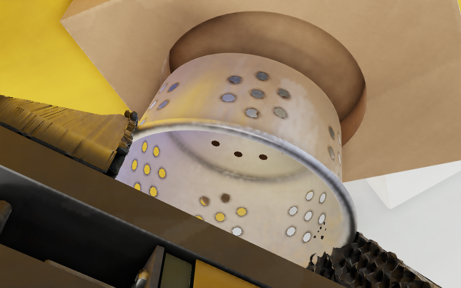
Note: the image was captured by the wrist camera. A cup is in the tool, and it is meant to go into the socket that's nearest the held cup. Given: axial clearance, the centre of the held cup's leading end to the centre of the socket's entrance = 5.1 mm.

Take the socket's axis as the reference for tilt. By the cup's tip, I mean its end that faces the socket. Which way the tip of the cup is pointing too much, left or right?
It points too much to the right.
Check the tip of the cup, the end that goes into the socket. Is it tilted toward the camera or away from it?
Toward the camera
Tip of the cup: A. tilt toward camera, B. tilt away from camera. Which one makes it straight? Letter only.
B
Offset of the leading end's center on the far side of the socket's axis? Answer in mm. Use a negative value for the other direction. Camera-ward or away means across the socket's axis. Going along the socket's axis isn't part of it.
+5.6
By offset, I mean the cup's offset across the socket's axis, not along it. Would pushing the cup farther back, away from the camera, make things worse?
Yes
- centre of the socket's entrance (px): (261, 100)
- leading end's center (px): (247, 121)
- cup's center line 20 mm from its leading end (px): (234, 169)
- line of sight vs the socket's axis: 42.0°
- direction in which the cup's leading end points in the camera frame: [0.22, -0.74, 0.63]
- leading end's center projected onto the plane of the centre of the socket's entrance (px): (250, 111)
